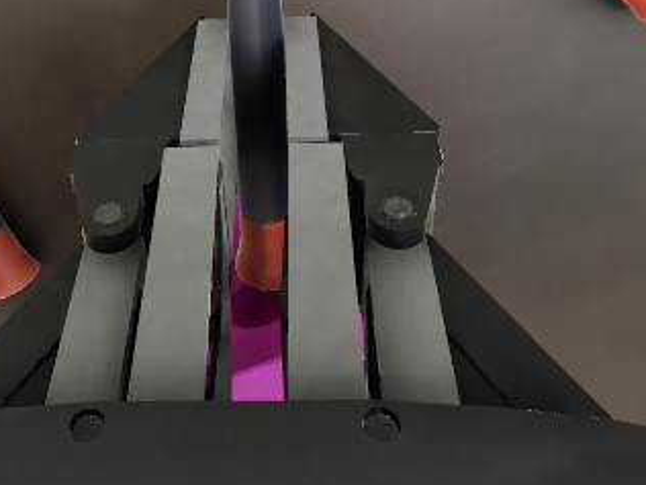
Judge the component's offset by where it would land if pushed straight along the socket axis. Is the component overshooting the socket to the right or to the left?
right

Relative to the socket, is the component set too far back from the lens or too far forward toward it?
Too far back from the lens, 5.6 mm.

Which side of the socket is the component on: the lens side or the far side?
the far side

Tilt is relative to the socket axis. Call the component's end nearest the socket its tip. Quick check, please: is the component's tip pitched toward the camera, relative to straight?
No

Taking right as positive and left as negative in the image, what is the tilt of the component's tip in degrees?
-15°

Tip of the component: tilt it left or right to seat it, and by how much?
Right by 15°

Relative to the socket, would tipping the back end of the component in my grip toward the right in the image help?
No
